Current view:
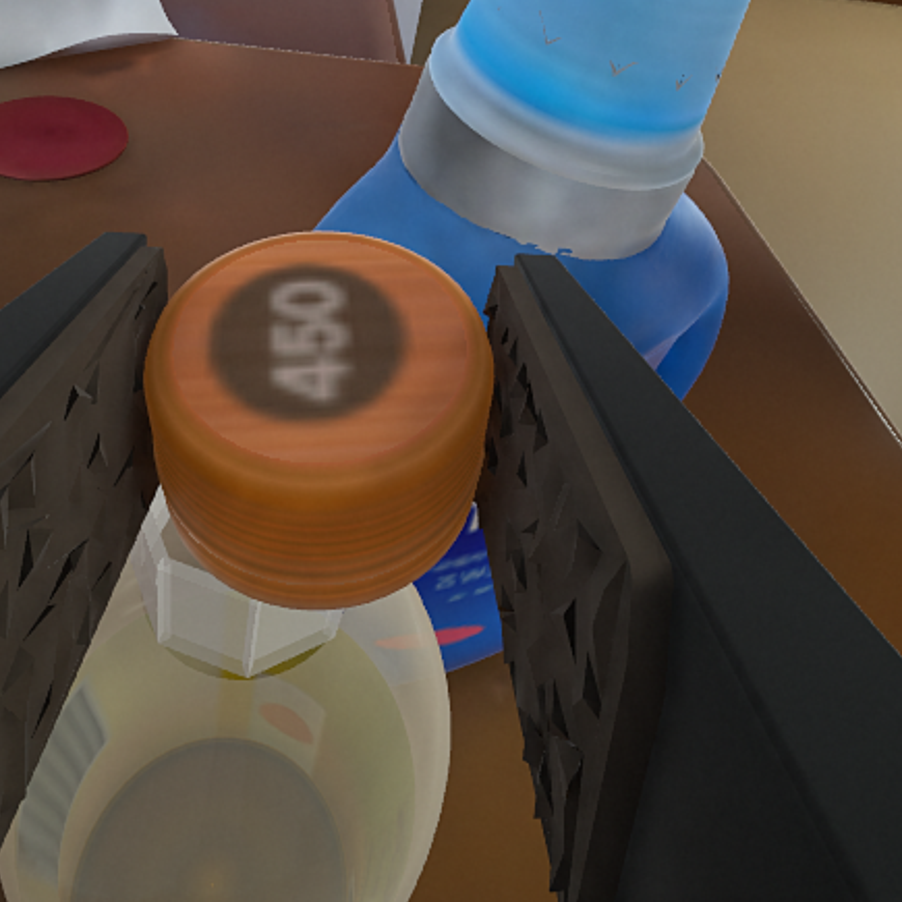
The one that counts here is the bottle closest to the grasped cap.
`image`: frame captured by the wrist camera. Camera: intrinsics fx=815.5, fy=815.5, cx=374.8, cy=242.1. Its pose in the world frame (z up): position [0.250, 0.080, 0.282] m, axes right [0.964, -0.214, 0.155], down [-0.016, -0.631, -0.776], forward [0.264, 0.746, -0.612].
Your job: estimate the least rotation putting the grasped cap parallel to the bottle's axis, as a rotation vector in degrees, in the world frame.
[-2, 7, 0]
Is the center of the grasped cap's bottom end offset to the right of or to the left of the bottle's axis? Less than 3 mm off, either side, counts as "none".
Right
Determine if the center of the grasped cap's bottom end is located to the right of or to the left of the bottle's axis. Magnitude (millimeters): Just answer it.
6.2 mm right
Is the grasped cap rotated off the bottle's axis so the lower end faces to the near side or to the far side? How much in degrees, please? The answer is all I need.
4° to the far side
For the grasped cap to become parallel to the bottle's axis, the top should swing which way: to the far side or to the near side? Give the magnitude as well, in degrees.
4° to the far side
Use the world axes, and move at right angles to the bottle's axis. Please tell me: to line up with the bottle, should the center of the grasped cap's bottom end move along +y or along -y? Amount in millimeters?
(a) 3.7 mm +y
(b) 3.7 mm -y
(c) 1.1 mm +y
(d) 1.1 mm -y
c
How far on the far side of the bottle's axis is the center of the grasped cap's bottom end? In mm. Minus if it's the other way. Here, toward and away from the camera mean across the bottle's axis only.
0.6
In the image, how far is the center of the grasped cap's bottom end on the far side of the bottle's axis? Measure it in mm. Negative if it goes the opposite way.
0.6
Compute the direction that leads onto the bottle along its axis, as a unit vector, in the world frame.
[0.00, 0.00, -1.00]
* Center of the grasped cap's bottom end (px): [322, 457]
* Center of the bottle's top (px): [257, 483]
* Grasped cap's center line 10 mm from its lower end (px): [321, 398]
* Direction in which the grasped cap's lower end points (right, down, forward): [-0.04, 0.74, 0.67]
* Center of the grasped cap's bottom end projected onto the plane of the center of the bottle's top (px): [316, 486]
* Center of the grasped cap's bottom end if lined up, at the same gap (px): [261, 454]
